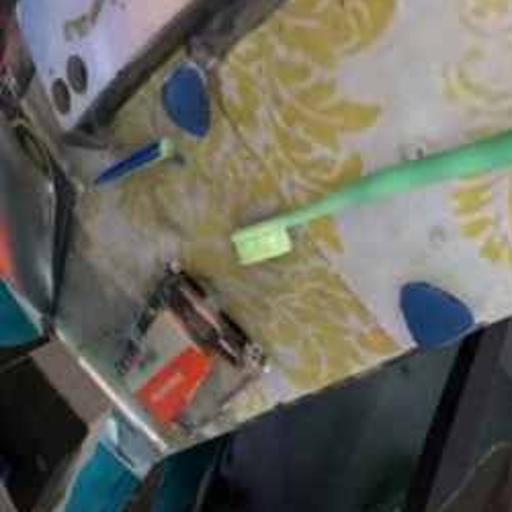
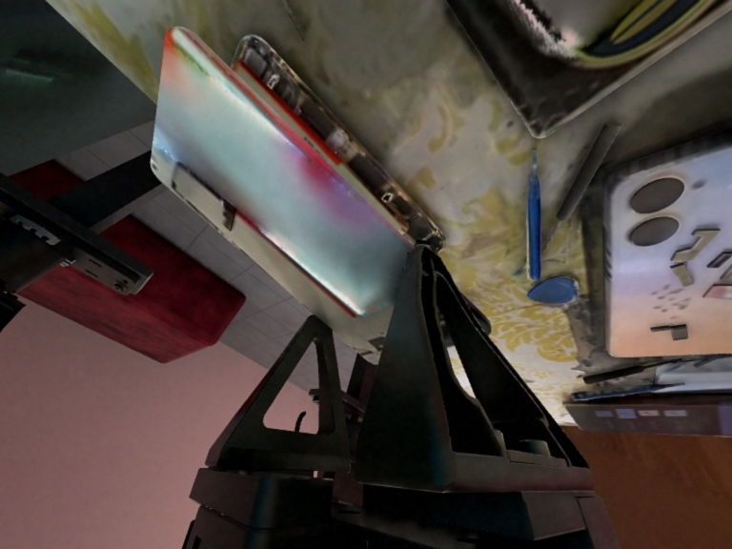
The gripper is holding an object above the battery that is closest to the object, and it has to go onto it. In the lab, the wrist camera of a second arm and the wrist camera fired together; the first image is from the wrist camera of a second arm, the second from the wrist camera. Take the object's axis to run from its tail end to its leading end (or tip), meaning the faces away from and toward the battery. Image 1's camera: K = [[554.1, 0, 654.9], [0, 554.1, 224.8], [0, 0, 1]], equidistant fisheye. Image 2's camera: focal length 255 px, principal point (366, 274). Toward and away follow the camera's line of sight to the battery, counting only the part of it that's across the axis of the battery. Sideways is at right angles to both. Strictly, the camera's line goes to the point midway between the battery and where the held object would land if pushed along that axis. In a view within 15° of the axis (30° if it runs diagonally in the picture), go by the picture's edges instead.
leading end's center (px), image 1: (102, 413)
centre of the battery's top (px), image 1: (164, 378)
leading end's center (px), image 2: (318, 244)
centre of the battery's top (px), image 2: (311, 183)
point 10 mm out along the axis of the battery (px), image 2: (305, 191)
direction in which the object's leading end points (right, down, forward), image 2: [0.33, -0.59, 0.73]
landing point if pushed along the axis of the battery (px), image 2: (349, 189)
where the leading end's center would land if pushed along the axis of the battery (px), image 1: (152, 349)
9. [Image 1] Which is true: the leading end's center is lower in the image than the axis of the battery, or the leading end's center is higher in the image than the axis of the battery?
higher
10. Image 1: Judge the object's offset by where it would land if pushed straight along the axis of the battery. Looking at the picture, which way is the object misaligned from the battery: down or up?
Up
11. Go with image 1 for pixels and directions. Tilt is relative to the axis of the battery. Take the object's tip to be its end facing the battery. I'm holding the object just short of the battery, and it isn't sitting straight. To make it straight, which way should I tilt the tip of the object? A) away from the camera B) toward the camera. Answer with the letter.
A
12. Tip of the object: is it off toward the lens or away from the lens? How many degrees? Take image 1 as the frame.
Toward the lens, 9°
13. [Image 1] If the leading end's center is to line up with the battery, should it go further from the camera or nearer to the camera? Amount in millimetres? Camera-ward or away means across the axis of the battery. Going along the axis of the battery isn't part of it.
further, 18 mm
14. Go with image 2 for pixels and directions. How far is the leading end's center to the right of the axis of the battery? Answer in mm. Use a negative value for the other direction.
20
